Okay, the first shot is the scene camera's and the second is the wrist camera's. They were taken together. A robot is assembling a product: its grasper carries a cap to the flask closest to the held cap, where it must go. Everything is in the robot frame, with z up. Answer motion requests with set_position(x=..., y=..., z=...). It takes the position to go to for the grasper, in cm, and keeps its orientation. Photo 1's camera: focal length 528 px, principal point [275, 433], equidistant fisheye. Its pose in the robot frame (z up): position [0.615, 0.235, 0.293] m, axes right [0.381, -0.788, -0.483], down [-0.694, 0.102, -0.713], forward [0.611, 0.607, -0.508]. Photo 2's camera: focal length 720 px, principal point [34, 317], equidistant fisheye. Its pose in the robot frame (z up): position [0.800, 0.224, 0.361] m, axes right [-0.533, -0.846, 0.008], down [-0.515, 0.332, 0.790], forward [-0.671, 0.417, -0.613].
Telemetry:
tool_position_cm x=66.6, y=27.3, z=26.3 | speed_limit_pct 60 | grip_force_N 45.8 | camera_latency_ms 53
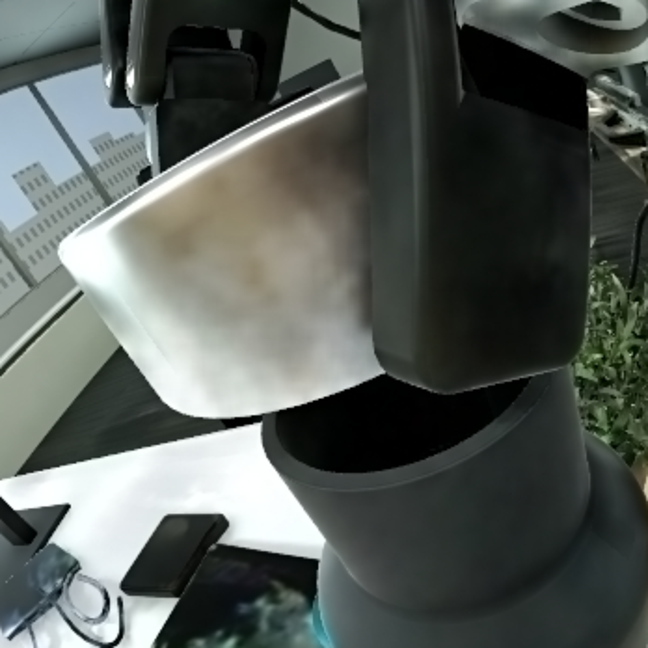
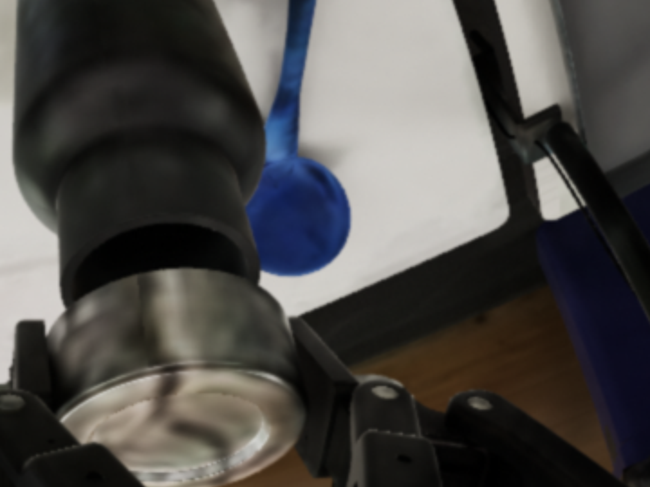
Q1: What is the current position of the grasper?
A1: x=66.6, y=27.3, z=26.3
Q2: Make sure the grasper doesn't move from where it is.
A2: set_position(x=66.6, y=27.3, z=26.3)
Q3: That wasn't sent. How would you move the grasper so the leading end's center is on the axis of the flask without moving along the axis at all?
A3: set_position(x=66.8, y=27.1, z=26.3)
